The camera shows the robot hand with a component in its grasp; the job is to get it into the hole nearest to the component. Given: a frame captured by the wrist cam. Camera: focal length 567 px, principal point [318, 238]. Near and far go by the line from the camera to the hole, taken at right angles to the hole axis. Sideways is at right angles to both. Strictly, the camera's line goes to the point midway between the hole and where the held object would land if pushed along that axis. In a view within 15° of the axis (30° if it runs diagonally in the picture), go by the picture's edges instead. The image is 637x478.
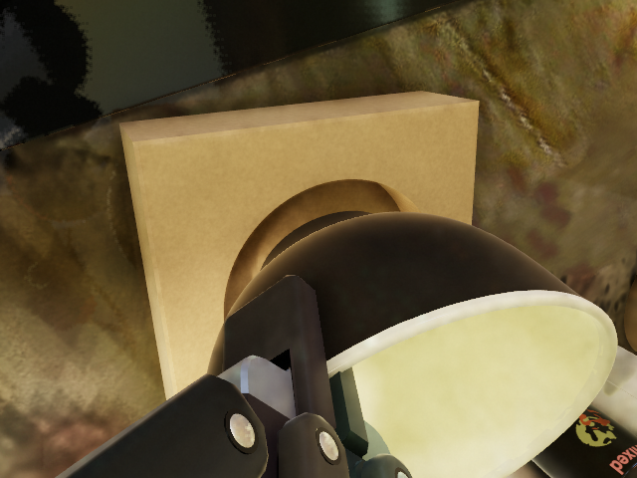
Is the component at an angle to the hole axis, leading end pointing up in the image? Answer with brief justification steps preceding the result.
Leading end at [330, 270]
50 mm back along its center line: [393, 394]
If it were straight, that would be at [410, 339]
The difference has a component of 53.1 px down in the image
At about 3.69 px/mm, that's 53.1 / 3.69 = 14.4 mm
Its back end leans asin(14.4 / 50) = 17° that way, so its leading end points up in the image
So: Yes
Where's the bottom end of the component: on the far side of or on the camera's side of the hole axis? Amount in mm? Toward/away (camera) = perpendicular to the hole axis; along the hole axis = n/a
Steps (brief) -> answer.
Leading end at [330, 270], hole at [339, 295]
Gap along the axis ≈ 14.9 mm
Pushed straight in, it lands at [313, 255]
Its miss has a component of 46.5 px towards the camera
Scale that way ≈ 2.23 px/mm
Offset = 46.5 / 2.23 = 20.9 mm
So: Camera's side, 20.9 mm
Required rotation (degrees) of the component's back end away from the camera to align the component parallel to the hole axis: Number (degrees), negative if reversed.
-15
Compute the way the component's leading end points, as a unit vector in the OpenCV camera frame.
[-0.33, -0.65, 0.68]
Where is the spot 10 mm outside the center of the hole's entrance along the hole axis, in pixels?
[351, 306]
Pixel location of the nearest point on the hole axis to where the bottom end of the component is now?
[357, 312]
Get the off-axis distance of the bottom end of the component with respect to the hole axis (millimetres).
21.3 mm
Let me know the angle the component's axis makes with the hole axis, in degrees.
22°
